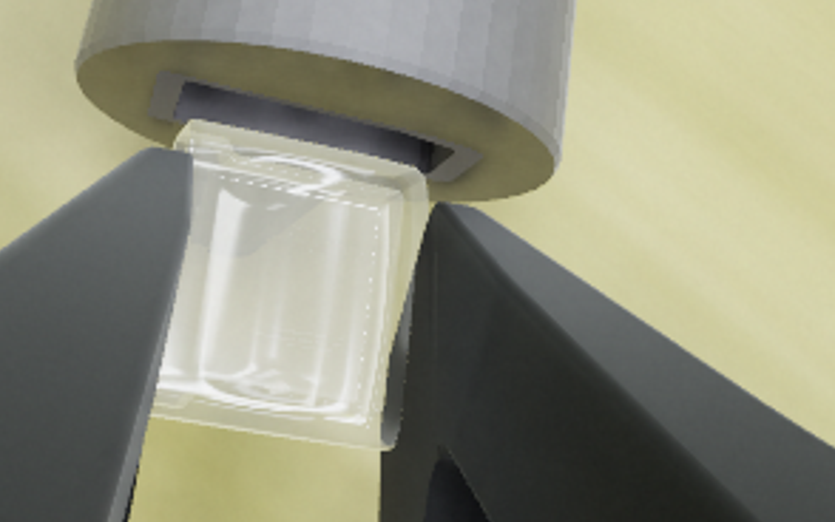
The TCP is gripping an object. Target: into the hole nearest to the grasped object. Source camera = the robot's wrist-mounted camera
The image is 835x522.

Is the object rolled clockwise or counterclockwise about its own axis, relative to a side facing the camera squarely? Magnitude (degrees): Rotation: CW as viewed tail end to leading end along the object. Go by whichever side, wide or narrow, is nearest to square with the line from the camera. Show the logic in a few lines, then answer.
Across its leading end, its midline runs from (183, 126) to (416, 172)
Square to the camera, that would run from (181, 132) to (422, 167)
So it's rolled about 13° clockwise
So: clockwise, 13 deg

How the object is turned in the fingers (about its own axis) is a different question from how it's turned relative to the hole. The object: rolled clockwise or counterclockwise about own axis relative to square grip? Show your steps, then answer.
Across its leading end, its midline runs from (183, 126) to (416, 172)
Square in the fingers, that would run from (181, 128) to (420, 170)
So it's rolled about 6° clockwise
So: clockwise

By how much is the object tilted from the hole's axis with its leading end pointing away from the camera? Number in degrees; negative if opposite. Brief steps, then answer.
Leading end at (301, 149)
10 mm back along its center line: (279, 313)
If it were straight, that would be at (270, 310)
The difference has a component of 0.6 px away from the camera
At about 2.38 px/mm, that's 0.6 / 2.38 = 0.3 mm
Its tail end leans asin(0.3 / 10) = 2° that way, so its leading end points towards the camera
So: -2

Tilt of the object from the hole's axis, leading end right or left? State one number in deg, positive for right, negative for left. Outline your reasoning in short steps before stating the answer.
Leading end at (301, 149)
10 mm back along its center line: (279, 313)
If it were straight, that would be at (270, 310)
The difference has a component of 8.9 px right
At about 16.6 px/mm, that's 8.9 / 16.6 = 0.5 mm
Its tail end leans asin(0.5 / 10) = 3° that way, so its leading end points left
So: -3

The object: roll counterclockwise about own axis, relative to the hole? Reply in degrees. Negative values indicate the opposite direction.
-5

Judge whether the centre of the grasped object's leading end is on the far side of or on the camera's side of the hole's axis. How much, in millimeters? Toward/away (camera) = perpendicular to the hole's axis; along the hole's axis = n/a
camera's side, 1.5 mm

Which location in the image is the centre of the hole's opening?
(310, 131)

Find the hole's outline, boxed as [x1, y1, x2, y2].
[174, 83, 454, 173]

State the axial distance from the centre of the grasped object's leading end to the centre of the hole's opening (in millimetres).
1.7 mm

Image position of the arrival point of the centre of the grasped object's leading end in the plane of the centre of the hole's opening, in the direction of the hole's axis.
(306, 124)
